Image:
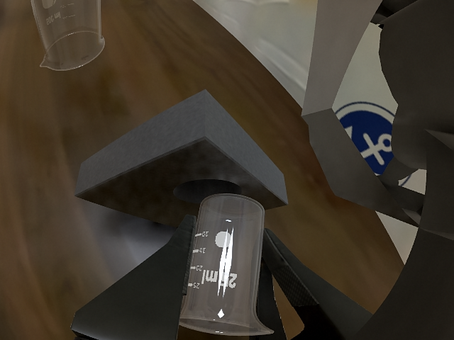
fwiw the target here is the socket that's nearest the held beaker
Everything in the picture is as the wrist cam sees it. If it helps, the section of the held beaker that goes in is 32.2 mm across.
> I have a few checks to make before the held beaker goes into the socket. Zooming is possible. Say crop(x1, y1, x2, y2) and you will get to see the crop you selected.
crop(110, 70, 380, 340)
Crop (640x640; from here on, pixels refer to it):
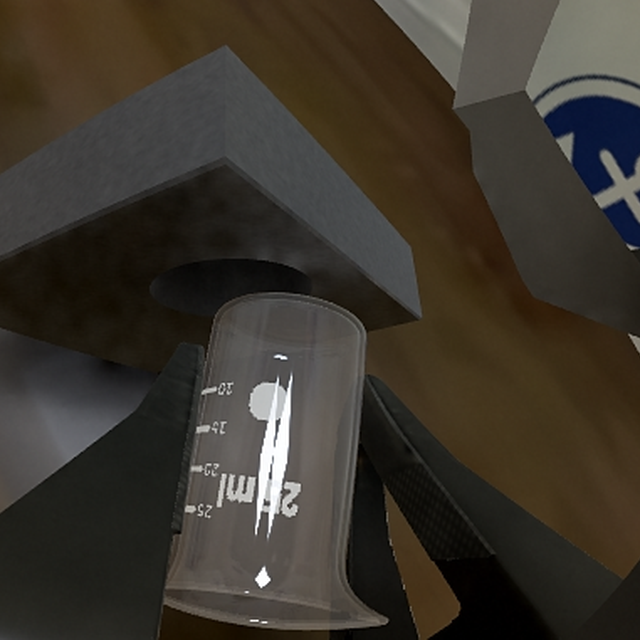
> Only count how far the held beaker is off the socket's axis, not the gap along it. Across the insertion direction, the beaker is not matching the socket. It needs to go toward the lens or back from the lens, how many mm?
Toward the lens, 4 mm.
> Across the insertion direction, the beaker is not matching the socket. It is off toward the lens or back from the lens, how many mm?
Back from the lens, 4 mm.
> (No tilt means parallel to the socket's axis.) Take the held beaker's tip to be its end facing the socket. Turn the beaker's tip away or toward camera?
toward
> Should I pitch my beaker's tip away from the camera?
No.
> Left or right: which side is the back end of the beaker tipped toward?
Left
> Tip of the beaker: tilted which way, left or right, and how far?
11° to the right
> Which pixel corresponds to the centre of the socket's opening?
[231, 291]
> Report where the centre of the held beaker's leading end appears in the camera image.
[291, 319]
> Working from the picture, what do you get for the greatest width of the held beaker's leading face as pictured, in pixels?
145 px
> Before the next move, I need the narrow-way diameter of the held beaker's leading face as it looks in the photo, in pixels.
55 px
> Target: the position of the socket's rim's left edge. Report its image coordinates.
[151, 294]
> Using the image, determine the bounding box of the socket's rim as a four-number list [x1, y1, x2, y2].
[149, 258, 312, 317]
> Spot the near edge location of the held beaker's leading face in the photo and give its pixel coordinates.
[295, 288]
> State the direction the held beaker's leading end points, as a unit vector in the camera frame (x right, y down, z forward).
[0.13, -0.85, 0.51]
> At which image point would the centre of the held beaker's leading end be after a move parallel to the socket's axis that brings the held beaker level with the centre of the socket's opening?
[290, 296]
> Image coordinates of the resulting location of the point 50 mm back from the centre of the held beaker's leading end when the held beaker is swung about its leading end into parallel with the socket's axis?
[307, 560]
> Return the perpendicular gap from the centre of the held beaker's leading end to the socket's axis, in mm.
13 mm
